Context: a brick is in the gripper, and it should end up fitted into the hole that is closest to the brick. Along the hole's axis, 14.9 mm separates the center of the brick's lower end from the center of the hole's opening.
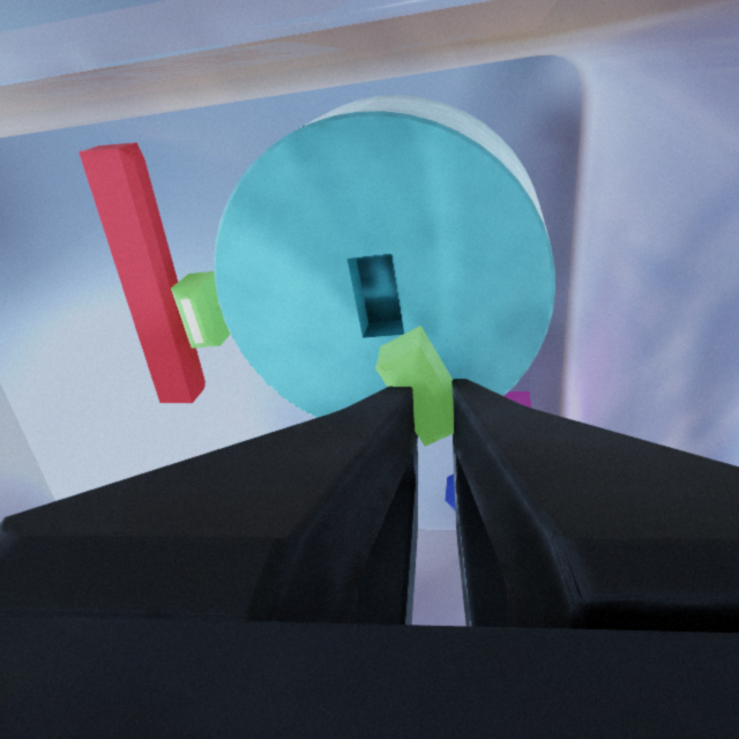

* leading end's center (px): (423, 373)
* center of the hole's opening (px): (376, 297)
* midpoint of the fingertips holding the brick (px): (434, 412)
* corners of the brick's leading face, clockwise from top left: (380, 346), (421, 325), (465, 400), (425, 419)
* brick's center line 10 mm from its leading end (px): (422, 399)
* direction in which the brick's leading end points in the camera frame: [0.10, -0.40, 0.91]
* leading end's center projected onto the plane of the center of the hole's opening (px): (430, 335)
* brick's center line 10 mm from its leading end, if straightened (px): (417, 405)
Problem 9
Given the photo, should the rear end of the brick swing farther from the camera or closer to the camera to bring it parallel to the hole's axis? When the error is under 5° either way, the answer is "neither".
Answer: farther
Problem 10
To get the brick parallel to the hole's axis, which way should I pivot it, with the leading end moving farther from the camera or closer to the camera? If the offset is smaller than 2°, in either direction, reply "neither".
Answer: closer
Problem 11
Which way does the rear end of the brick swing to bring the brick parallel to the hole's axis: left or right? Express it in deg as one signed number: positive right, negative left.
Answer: -2.6
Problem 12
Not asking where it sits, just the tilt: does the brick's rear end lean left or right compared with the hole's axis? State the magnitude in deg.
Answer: 2.6° right
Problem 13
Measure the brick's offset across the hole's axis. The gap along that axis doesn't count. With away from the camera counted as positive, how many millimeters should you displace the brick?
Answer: -4.7 mm
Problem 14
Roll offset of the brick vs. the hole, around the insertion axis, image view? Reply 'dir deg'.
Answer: ccw 21.9
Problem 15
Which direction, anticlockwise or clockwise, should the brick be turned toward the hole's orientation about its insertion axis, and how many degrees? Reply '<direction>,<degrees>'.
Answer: clockwise,21.9
